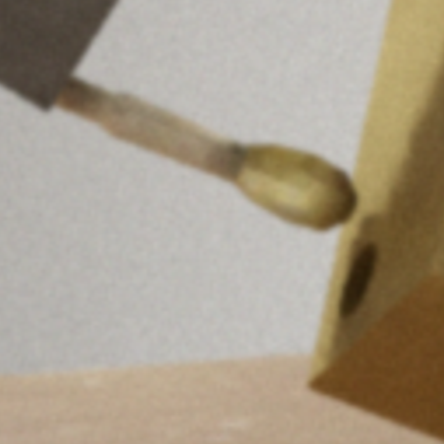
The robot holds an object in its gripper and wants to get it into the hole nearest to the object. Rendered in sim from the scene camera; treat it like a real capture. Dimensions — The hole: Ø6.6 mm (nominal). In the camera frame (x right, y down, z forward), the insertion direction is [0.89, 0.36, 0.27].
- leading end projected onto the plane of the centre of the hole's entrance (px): [366, 215]
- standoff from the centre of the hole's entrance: 1.4 mm
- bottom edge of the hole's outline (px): [342, 319]
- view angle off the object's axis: 69°
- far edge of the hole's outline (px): [347, 275]
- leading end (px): [351, 208]
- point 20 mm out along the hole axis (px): [133, 191]
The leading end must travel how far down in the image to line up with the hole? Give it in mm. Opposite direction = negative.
5.1
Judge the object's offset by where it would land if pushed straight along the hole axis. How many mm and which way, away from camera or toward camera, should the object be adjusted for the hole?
4.5 mm toward the camera.
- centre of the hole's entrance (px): [357, 280]
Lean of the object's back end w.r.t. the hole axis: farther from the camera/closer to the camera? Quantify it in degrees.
5° closer
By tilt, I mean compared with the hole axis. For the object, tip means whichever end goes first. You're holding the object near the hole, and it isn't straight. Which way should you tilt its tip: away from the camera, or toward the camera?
toward
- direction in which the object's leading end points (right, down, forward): [0.86, 0.36, 0.35]
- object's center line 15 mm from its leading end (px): [189, 142]
